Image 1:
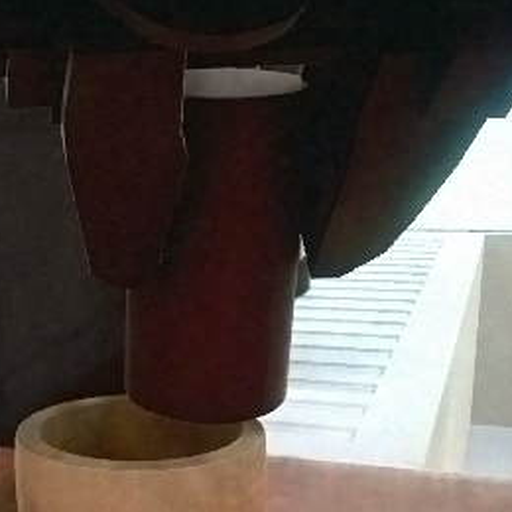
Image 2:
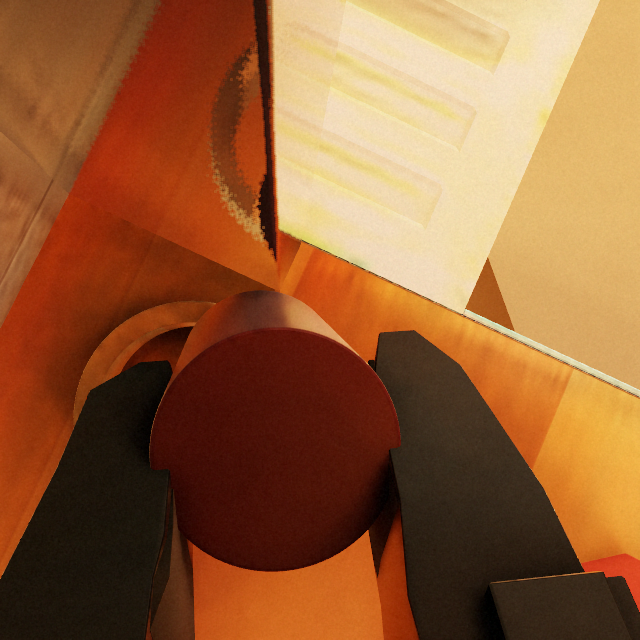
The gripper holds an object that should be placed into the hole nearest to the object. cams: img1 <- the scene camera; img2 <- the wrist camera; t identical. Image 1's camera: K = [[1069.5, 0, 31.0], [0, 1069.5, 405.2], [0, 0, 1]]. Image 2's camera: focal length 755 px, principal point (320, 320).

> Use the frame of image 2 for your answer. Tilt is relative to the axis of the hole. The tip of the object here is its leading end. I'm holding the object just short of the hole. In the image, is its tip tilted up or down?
Up
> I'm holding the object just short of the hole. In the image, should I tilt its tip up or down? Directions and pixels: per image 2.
Down
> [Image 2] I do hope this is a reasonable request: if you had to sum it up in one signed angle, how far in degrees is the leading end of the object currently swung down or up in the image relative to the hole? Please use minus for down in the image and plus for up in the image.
+9°
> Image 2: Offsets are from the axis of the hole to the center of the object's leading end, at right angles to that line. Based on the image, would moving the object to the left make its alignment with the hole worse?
No
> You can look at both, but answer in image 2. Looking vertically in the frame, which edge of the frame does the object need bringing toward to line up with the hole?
The bottom edge
